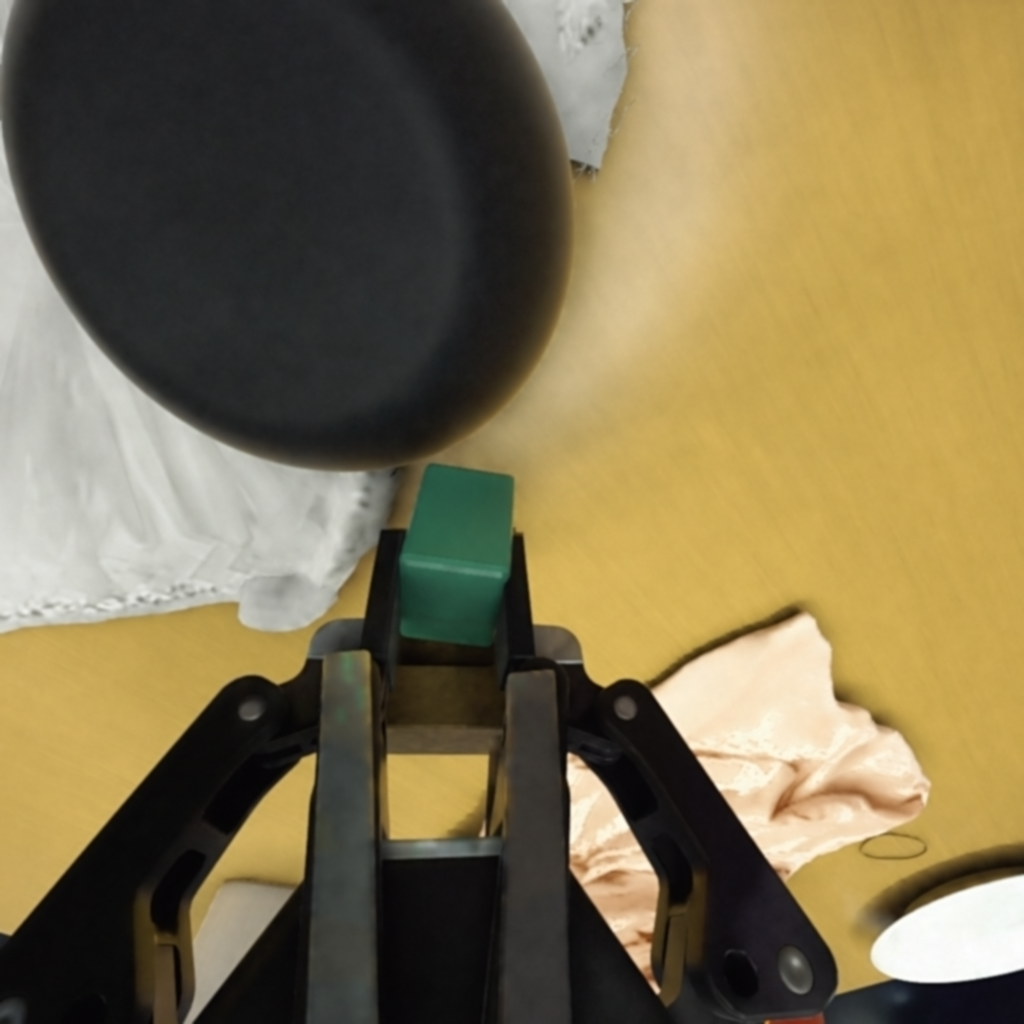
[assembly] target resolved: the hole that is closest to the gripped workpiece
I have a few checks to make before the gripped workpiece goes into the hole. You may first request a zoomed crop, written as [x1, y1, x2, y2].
[310, 470, 560, 720]
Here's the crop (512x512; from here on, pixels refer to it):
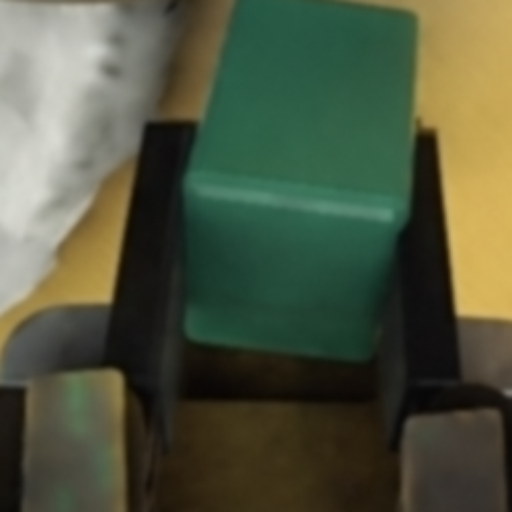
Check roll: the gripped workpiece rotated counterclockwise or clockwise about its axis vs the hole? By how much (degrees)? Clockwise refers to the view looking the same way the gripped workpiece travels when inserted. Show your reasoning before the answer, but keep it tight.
Across its leading end, its midline runs from (210, 235) to (381, 258)
Matched to the hole, that would run from (209, 240) to (381, 253)
So it's rolled about 4° clockwise
So: clockwise, 4 deg
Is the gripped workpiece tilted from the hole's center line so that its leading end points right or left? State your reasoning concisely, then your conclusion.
Leading end at (296, 247)
30 mm back along its center line: (311, 122)
If it were straight, that would be at (291, 134)
The difference has a component of 20.5 px right
At about 7.0 px/mm, that's 20.5 / 7.0 = 2.9 mm
Its rear end leans asin(2.9 / 30) = 6° that way, so its leading end points left
So: left
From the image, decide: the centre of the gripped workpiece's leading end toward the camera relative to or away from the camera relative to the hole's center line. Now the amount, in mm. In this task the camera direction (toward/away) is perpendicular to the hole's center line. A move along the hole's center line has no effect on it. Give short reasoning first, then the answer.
Leading end at (296, 247), hole at (283, 270)
Gap along the axis ≈ 4.7 mm
Pushed straight in, it lands at (296, 262)
Its miss has a component of 7.2 px away from the camera
Scale that way ≈ 5.17 px/mm
Offset = 7.2 / 5.17 = 1.4 mm
So: away, 1.4 mm
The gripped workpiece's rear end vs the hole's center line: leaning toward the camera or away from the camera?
away
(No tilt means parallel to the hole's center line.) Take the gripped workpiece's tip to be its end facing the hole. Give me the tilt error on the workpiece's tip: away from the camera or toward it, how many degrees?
Toward the camera, 4°
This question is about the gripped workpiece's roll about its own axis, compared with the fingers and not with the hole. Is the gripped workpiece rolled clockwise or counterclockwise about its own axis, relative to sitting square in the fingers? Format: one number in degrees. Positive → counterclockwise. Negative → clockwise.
-6
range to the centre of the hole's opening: 17.0 cm
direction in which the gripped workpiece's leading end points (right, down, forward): [-0.16, 0.71, 0.68]
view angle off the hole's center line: 31 deg
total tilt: 7 deg
